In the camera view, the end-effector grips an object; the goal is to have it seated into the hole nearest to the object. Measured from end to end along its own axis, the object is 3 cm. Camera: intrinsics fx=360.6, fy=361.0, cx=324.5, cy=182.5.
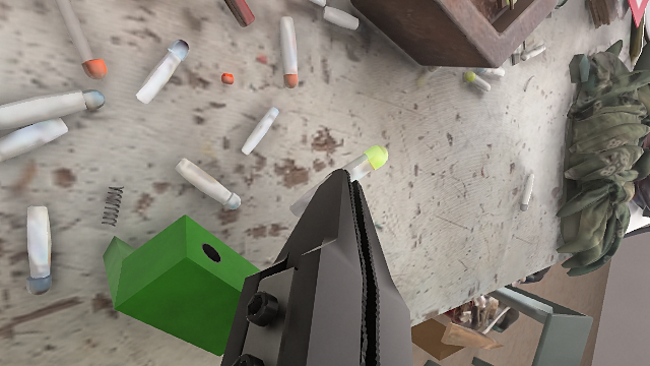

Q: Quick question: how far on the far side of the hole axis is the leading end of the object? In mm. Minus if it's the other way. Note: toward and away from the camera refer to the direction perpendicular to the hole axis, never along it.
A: -3
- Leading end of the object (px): [293, 213]
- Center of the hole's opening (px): [211, 252]
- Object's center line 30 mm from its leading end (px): [385, 149]
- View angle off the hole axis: 65°
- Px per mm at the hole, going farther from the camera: 1.6
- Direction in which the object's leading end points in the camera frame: [-0.82, 0.57, 0.10]
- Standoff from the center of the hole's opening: 27 mm
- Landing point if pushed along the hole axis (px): [216, 267]
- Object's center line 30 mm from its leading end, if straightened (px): [384, 148]
